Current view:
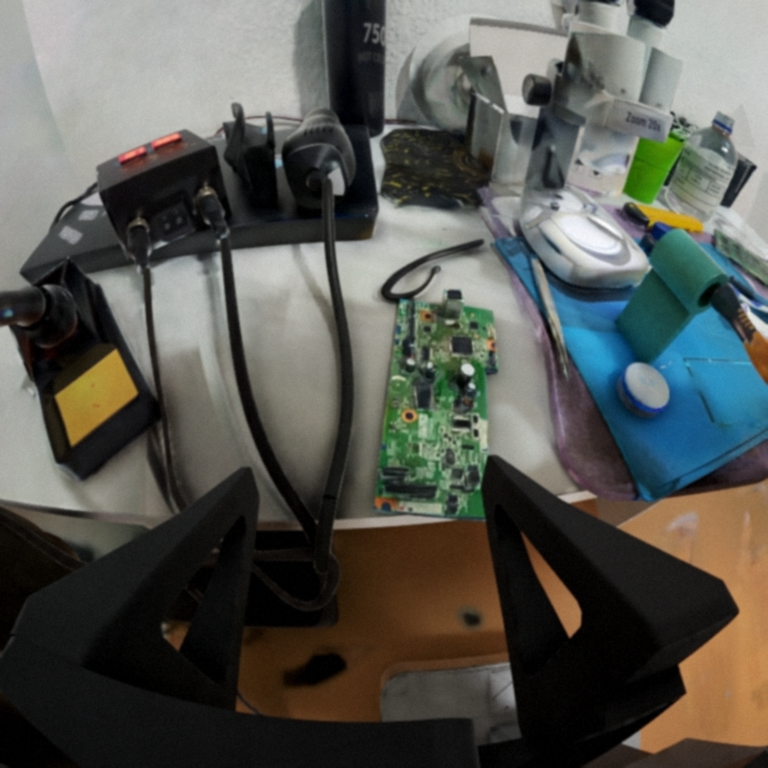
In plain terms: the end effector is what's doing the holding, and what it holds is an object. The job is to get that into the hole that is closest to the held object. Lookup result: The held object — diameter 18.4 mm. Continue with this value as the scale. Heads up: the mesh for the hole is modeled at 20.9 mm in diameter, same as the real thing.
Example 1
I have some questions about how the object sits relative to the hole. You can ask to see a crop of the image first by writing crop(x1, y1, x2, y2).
crop(618, 220, 768, 370)
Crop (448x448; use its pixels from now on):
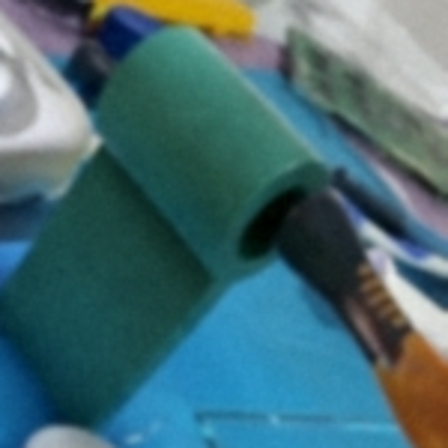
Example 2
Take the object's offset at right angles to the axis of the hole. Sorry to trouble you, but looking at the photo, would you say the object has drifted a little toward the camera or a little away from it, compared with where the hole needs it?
toward
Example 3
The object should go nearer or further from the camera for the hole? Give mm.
Further, 5.0 mm.
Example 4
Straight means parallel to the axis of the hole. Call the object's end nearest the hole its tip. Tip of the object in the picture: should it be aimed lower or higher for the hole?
lower
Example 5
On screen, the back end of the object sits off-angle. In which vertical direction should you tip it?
Up
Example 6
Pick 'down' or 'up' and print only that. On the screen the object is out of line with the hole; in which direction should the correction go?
down
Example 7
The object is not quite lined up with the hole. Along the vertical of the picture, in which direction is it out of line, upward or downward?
Upward
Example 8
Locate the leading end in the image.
(300, 215)
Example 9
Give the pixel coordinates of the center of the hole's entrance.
(273, 224)
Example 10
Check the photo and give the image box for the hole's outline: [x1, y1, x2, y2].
[237, 185, 309, 261]
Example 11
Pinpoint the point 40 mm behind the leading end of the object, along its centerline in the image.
(415, 381)
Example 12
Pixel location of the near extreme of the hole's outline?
(260, 209)
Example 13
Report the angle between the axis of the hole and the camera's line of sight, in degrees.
68.3 deg
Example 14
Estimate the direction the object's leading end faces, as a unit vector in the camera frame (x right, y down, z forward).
[-0.17, -0.82, 0.54]
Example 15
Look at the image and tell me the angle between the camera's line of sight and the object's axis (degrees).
67.8 deg
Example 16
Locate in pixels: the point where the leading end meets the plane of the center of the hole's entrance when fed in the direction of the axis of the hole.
(285, 198)
